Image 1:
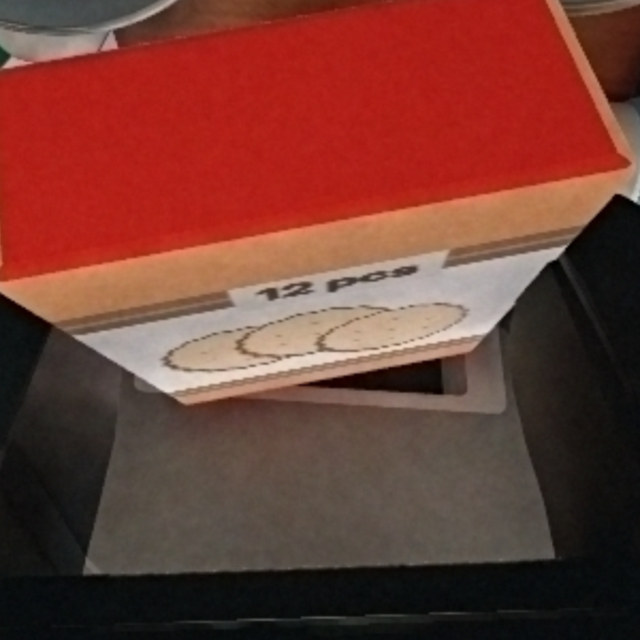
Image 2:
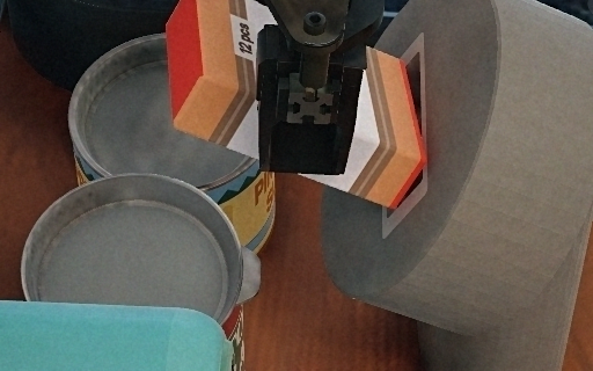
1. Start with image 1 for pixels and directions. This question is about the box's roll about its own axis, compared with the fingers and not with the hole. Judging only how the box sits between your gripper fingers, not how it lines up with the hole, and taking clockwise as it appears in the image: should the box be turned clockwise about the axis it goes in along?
Yes
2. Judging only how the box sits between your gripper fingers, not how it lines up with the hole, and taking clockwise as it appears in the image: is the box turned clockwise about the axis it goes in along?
No
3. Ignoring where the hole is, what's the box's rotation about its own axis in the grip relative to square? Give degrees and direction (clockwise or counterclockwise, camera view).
7.9° counterclockwise
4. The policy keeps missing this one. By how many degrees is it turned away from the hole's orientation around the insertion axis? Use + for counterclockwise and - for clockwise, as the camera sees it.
13.8°
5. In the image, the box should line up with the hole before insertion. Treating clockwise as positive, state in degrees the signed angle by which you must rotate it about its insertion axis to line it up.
+13.8°
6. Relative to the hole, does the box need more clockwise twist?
Yes.
